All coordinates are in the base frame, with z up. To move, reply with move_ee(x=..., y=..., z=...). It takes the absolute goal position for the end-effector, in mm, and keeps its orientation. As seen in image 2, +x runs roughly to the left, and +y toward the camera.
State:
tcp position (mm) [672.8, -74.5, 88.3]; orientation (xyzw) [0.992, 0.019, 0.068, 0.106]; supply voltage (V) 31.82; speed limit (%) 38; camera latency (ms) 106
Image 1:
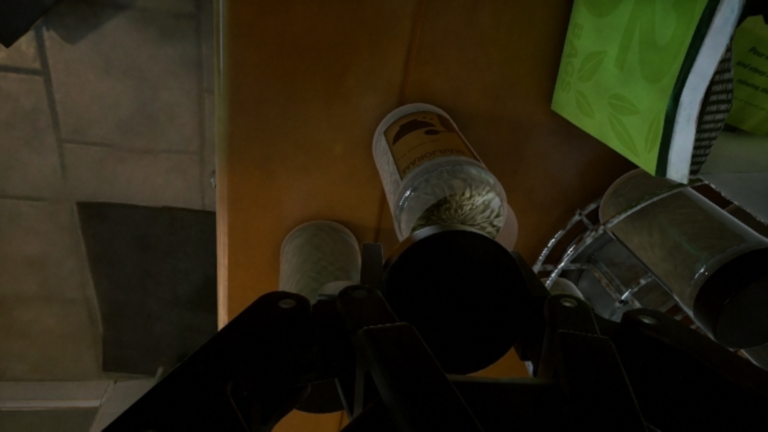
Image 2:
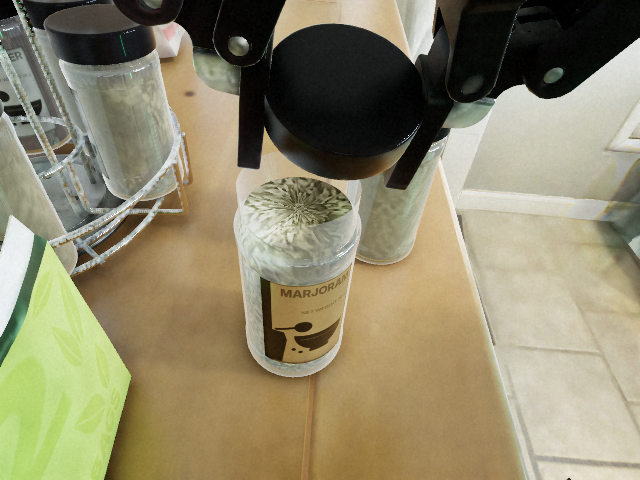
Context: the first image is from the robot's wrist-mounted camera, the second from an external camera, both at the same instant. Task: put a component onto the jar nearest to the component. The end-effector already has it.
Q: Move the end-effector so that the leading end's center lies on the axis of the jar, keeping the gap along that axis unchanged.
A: move_ee(x=683.3, y=-68.4, z=88.3)

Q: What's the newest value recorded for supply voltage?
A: 31.82 V

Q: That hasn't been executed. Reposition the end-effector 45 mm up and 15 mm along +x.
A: move_ee(x=687.8, y=-74.5, z=133.3)
